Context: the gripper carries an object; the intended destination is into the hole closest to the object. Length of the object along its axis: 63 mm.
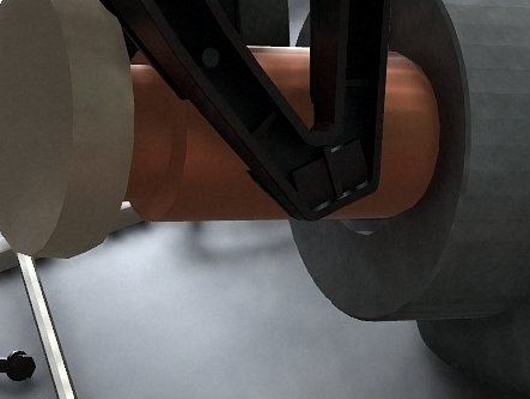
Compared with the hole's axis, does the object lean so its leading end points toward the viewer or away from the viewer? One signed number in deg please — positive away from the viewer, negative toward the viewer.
0
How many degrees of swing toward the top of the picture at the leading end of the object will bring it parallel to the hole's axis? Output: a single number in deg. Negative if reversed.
0
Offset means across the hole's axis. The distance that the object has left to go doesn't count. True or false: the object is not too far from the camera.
True
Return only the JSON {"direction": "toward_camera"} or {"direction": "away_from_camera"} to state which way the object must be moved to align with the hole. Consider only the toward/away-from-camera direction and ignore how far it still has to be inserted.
{"direction": "away_from_camera"}
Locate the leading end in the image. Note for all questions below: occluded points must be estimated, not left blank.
[398, 134]
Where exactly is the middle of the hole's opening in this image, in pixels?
[364, 139]
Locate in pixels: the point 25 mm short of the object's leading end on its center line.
[256, 133]
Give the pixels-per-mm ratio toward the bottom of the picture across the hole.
6.2
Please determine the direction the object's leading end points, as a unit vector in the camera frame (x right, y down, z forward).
[0.91, -0.04, 0.42]
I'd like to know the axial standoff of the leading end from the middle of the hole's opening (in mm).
1.1
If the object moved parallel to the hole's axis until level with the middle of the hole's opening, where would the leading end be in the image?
[403, 134]
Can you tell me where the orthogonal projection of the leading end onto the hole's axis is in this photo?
[359, 139]
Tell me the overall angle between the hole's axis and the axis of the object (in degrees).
1
